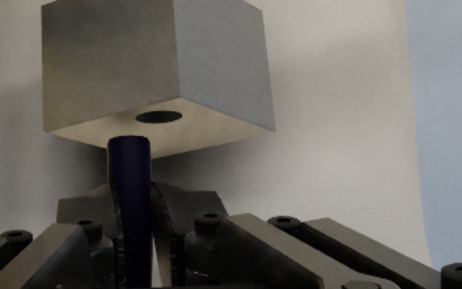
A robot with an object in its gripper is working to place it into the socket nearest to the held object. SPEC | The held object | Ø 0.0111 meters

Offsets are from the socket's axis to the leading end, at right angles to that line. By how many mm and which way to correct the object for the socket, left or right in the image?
8.2 mm right

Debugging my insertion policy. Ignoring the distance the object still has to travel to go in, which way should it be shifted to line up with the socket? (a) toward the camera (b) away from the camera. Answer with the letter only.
a
